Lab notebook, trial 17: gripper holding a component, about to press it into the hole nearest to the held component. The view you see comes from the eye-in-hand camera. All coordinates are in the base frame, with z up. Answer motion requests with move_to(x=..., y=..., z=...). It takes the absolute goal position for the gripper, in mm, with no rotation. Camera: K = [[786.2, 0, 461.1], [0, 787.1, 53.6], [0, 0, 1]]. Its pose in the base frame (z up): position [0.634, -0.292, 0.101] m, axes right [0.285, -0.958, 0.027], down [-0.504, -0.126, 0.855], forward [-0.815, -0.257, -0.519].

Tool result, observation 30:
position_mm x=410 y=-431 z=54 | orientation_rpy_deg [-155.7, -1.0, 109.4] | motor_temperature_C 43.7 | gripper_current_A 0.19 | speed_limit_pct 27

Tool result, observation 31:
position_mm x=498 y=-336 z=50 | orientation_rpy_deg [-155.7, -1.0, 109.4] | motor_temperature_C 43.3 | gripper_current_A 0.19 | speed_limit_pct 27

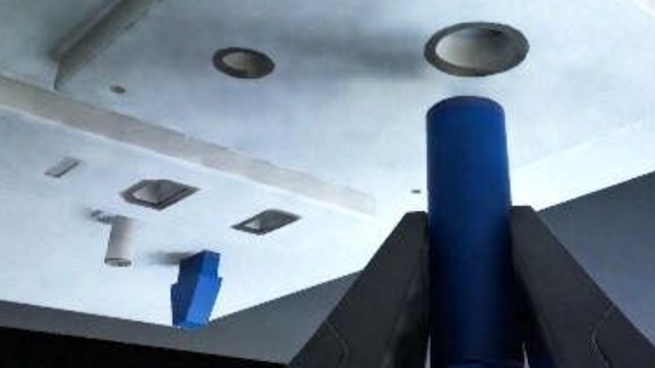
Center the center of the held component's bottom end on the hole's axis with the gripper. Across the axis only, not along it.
move_to(x=502, y=-338, z=50)

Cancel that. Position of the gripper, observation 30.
x=410 y=-431 z=54

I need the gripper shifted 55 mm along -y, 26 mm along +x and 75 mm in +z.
move_to(x=524, y=-391, z=125)
